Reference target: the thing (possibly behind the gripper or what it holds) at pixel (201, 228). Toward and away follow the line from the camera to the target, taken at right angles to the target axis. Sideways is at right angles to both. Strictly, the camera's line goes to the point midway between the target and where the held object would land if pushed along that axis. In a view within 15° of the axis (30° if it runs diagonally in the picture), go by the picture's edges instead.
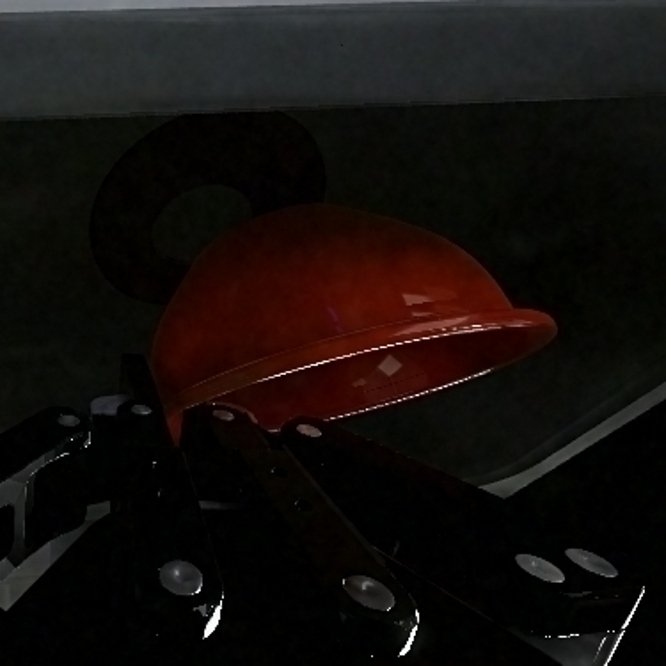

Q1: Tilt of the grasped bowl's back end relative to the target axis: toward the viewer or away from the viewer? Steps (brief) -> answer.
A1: If it were straight, the grasped bowl would be seen about 48° from end-on
It's seen about 66° from end-on
Its back end leans 66 - 48 = 18° away from the viewer, so its leading end points toward the viewer
=> away
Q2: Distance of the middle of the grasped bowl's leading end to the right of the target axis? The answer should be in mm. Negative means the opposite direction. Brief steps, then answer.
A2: Leading end at x=267, y=248, target at x=201, y=228
Gap along the axis ≈ 20.2 mm
Pushed straight on, it lands at x=247, y=212
Its miss has a component of 48.6 px to the right
Scale that way ≈ 2.91 px/mm
Offset = 48.6 / 2.91 = 16.7 mm
=> 16.7
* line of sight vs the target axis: 43°
